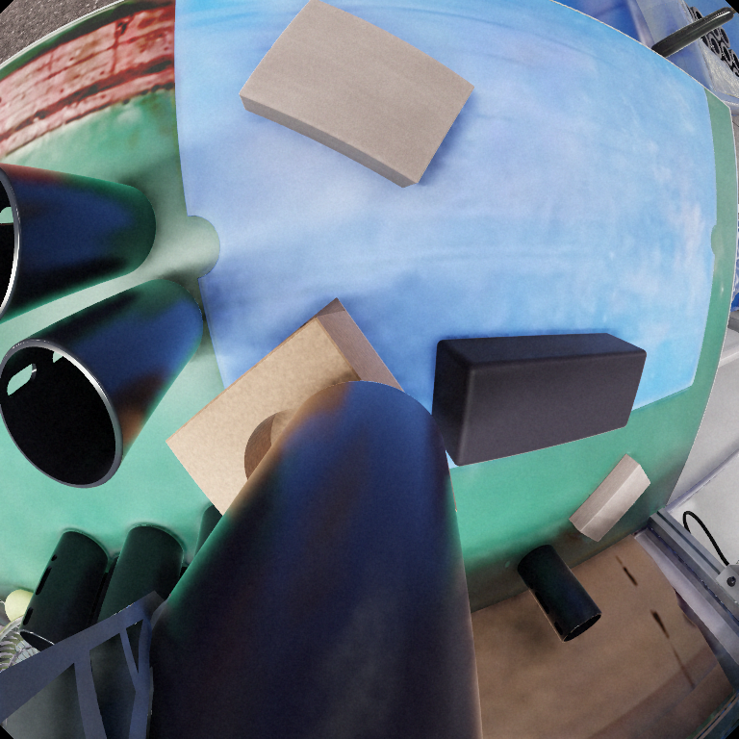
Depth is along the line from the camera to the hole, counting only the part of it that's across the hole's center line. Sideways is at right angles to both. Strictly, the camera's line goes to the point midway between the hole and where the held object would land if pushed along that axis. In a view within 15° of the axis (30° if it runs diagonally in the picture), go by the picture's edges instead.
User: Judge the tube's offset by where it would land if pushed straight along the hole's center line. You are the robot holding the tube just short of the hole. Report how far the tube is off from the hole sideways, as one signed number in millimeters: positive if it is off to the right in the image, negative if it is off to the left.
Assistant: +14 mm

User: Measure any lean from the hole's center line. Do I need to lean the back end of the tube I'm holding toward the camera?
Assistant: Yes.

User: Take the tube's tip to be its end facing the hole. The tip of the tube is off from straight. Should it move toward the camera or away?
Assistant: away

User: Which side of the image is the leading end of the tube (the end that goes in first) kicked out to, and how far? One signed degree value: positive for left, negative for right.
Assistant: 3°

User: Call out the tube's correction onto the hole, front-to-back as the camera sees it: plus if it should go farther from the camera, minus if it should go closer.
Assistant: +20 mm

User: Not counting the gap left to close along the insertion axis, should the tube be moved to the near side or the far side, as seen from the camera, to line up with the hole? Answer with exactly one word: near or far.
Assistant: far

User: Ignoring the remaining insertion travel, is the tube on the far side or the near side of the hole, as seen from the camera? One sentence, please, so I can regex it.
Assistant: It is on the near side.
